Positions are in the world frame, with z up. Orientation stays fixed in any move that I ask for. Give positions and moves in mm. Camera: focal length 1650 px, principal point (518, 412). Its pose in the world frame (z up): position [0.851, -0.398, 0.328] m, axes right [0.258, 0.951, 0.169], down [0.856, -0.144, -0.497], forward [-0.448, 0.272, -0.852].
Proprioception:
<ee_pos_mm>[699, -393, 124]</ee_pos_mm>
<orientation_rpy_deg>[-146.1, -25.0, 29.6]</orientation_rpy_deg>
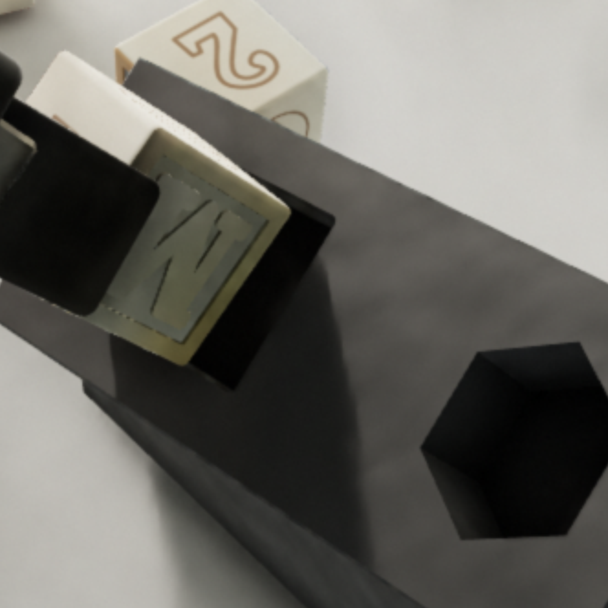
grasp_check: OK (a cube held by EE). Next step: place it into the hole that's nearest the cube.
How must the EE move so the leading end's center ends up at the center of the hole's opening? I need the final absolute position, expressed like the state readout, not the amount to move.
[703, -389, 123]
